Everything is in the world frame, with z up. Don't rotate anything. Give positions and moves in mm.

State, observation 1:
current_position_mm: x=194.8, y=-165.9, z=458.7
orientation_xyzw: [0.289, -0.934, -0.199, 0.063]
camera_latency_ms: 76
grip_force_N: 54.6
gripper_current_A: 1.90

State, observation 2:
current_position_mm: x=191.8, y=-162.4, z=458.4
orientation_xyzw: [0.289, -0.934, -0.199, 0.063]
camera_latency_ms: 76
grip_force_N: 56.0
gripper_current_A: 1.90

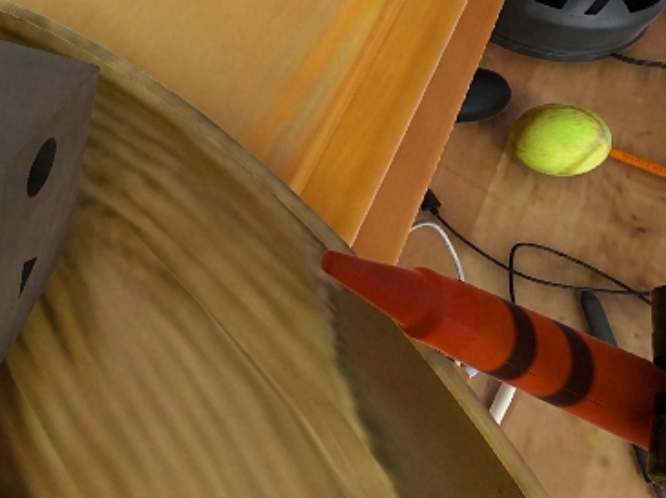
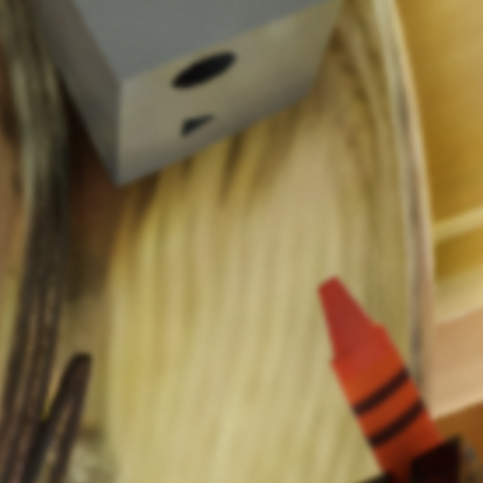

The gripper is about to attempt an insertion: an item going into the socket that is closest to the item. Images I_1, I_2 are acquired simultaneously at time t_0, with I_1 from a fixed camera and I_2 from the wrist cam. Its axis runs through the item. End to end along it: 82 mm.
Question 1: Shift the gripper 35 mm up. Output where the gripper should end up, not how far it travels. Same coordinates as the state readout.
x=191.8, y=-162.4, z=493.4
